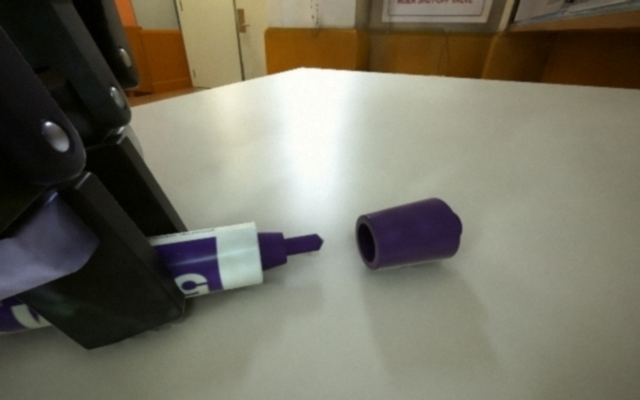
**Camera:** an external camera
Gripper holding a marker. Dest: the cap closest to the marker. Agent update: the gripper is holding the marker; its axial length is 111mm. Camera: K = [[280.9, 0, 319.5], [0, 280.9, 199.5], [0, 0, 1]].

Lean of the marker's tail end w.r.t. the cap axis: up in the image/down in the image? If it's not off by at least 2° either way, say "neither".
neither
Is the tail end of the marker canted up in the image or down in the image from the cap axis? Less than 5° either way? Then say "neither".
neither
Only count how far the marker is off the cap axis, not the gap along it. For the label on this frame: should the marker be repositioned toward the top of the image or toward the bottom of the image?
Bottom
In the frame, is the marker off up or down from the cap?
up
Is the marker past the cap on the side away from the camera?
Yes
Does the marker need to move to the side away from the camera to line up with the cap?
No
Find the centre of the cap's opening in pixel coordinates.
(366, 242)
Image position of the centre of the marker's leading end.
(324, 240)
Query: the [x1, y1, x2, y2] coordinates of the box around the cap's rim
[358, 223, 375, 262]
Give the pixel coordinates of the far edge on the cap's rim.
(359, 243)
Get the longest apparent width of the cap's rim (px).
40
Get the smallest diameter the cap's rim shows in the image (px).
15
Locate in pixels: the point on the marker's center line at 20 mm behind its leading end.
(255, 252)
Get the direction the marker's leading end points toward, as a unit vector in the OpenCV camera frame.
[0.96, -0.13, 0.25]
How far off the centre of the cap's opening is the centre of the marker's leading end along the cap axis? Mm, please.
10.4 mm
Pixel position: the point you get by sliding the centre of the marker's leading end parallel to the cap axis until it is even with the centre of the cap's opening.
(356, 234)
